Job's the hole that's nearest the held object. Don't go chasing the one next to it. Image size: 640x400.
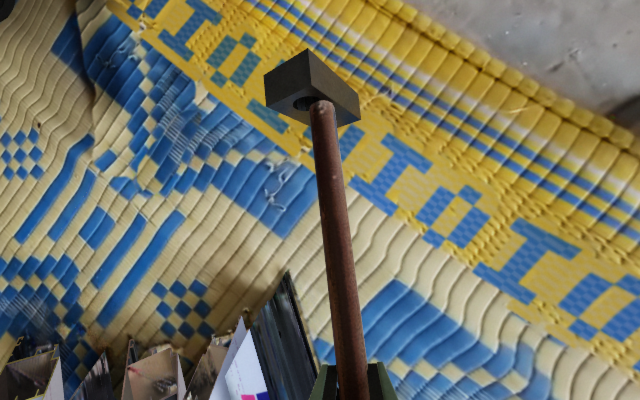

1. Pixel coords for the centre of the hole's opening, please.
(307, 104)

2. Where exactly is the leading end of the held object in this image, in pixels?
(321, 107)

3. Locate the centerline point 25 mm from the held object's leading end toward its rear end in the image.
(324, 134)

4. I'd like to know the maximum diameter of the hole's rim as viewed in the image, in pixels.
30

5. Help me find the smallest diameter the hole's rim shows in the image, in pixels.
15

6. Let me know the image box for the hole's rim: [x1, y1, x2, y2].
[292, 96, 322, 111]

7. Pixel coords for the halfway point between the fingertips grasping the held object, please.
(354, 382)

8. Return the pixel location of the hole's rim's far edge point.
(308, 111)

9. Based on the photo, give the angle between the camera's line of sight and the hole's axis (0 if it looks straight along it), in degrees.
63

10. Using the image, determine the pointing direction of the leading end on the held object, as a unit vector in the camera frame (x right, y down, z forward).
[-0.11, -0.98, 0.18]

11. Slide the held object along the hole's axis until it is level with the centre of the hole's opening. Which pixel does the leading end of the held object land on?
(321, 103)

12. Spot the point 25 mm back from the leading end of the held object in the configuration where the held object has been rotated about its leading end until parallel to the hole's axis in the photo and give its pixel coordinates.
(324, 135)

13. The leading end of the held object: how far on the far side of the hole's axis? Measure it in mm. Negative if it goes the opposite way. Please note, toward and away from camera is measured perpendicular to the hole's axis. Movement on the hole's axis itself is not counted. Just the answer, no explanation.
+1

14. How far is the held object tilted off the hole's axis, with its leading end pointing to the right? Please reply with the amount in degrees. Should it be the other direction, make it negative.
-1

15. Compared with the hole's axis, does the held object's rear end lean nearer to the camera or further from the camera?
Nearer
